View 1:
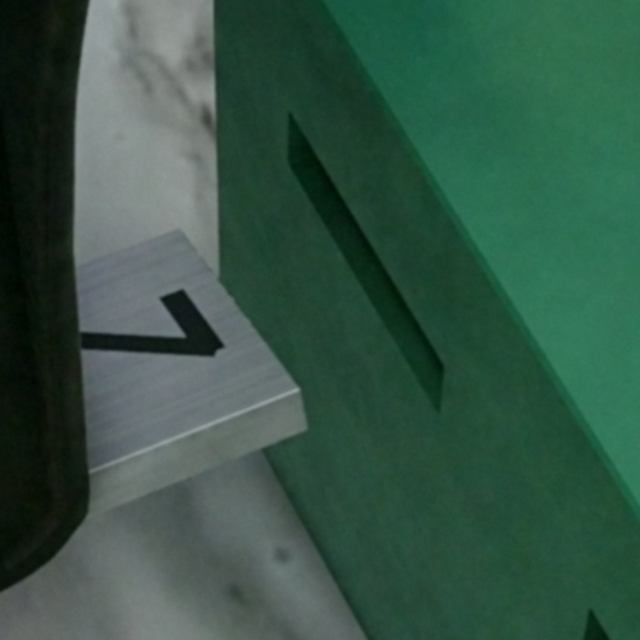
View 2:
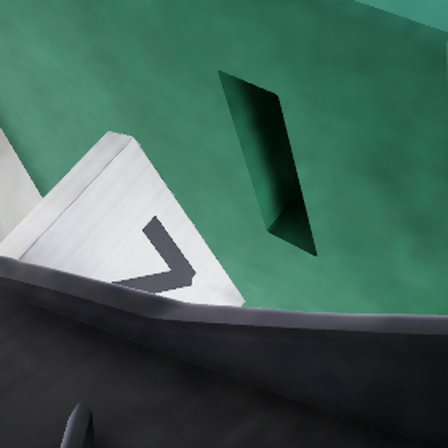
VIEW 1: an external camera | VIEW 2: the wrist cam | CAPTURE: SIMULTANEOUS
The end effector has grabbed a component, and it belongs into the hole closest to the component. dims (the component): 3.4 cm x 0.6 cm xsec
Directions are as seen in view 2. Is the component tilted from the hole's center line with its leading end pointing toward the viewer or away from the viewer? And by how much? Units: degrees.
0.0 degrees
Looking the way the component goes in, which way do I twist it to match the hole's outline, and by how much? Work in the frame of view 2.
Clockwise, 19.3°
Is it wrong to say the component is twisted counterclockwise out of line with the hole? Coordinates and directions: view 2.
No
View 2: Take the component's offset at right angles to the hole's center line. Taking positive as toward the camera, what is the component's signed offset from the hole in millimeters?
-2.0 mm
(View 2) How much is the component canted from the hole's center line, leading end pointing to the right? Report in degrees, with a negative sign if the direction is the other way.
0.7
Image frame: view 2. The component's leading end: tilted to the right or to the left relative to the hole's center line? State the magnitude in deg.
Right, 0.7 degrees
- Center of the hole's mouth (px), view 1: (362, 260)
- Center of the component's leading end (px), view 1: (242, 325)
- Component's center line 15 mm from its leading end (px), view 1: (115, 374)
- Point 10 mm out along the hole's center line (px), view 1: (280, 292)
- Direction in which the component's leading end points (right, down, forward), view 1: [0.86, -0.35, 0.37]
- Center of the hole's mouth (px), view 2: (271, 171)
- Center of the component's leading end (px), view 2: (181, 219)
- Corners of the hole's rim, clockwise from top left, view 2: (217, 69), (278, 94), (318, 257), (267, 231)
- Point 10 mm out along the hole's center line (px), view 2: (230, 220)
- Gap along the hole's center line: 0.0140 m
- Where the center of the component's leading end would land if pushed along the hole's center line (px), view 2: (239, 152)
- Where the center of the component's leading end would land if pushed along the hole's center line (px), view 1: (356, 281)
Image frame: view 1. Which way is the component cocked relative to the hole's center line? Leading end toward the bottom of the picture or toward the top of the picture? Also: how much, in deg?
Down, 0.1 degrees
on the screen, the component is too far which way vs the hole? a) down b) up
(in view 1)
a
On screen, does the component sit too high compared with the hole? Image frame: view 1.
No
